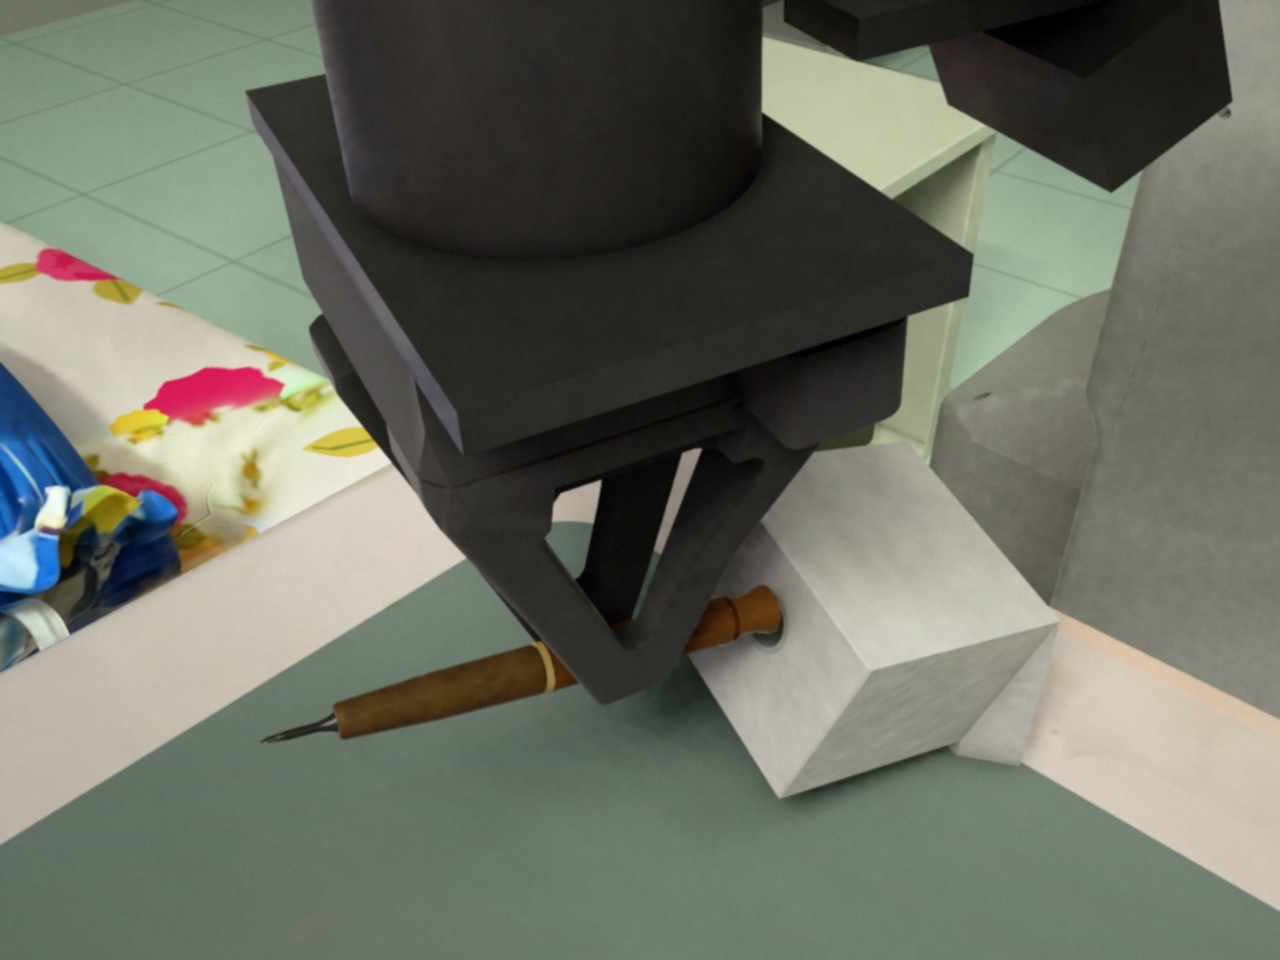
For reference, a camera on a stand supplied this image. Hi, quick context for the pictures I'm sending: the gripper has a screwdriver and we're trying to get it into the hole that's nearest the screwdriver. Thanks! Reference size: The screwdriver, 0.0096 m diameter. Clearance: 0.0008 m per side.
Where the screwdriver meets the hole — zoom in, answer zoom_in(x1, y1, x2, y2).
zoom_in(670, 490, 910, 730)
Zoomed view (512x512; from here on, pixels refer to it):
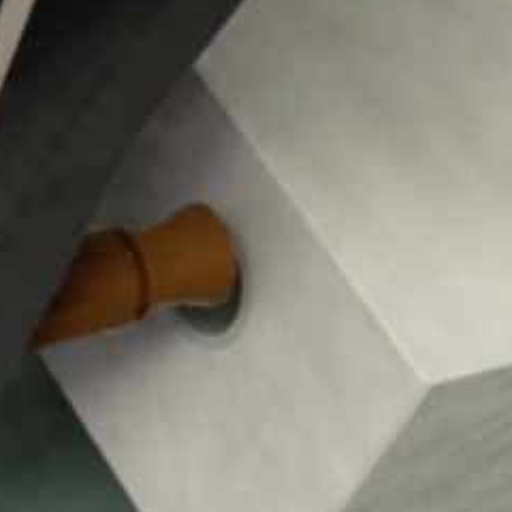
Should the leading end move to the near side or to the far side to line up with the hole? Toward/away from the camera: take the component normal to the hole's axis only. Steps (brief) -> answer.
Leading end at (211, 251), hole at (202, 277)
Gap along the axis ≈ 4.7 mm
Pushed straight in, it lands at (250, 243)
Its miss has a component of 53.9 px to the near side
Scale that way ≈ 6.83 px/mm
Offset = 53.9 / 6.83 = 7.9 mm
Answer: far side
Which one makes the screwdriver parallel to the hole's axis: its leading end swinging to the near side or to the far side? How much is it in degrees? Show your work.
If it were straight, the screwdriver would be seen about 51° from end-on
It's seen about 62° from end-on
Its back end leans 62 - 51 = 11° to the far side, so its leading end points to the near side
Answer: 11 degrees to the far side
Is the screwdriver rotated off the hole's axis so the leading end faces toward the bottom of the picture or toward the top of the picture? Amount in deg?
3 degrees up
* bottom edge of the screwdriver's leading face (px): (225, 302)
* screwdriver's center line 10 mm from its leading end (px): (116, 276)
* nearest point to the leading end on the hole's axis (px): (164, 285)
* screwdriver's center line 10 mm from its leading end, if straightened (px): (126, 268)
